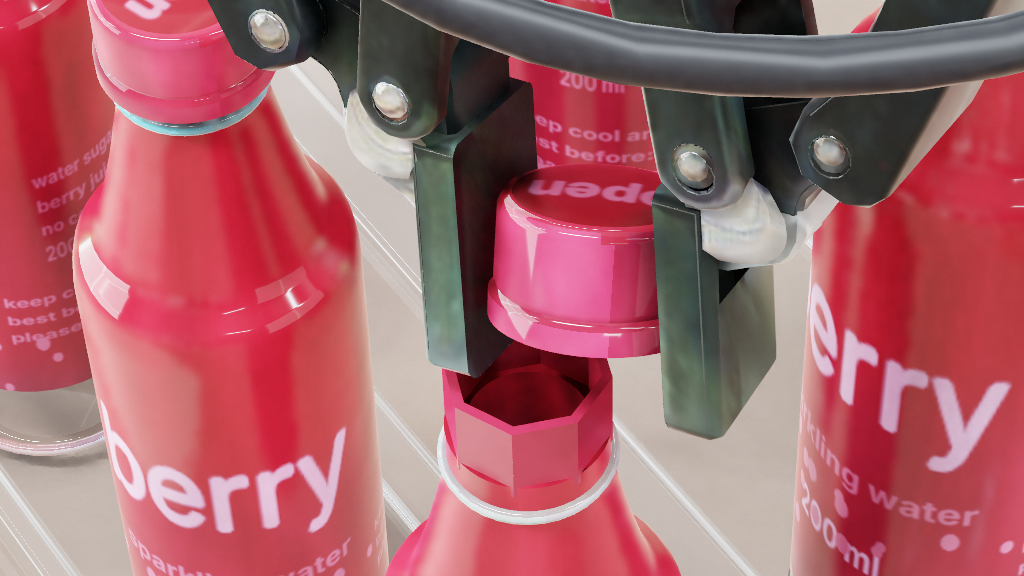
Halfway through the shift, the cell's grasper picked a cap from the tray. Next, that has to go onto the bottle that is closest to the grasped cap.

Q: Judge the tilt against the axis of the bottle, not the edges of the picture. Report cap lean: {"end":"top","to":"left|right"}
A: {"end":"top","to":"right"}

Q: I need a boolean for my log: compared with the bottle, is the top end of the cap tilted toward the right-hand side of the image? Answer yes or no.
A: yes

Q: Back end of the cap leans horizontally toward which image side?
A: Right

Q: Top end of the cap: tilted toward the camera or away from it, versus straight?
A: Away

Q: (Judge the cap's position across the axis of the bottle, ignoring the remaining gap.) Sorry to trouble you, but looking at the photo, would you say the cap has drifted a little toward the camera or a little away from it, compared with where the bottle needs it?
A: toward

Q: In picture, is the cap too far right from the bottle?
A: Yes

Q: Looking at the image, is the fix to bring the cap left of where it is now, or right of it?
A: The fix is to bring it left.
